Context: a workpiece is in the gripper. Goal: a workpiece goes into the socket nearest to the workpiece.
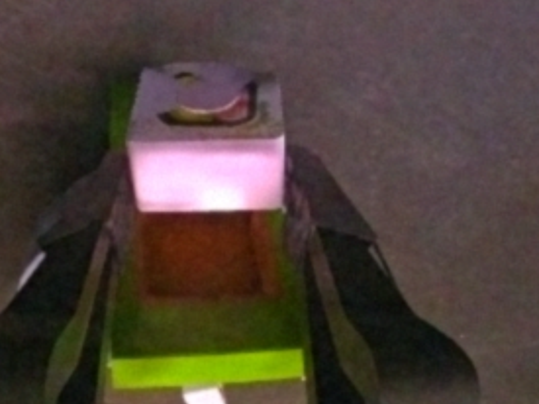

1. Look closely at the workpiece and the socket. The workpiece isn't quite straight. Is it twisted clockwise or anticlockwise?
clockwise
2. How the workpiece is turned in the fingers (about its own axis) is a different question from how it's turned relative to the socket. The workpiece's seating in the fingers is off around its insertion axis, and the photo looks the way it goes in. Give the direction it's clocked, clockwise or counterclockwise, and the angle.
clockwise, 3°
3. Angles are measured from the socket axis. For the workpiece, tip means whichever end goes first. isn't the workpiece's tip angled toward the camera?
yes
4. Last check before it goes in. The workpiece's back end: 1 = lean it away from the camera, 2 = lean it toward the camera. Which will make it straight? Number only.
2
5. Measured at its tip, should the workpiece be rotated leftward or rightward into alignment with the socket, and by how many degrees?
Leftward, 9°
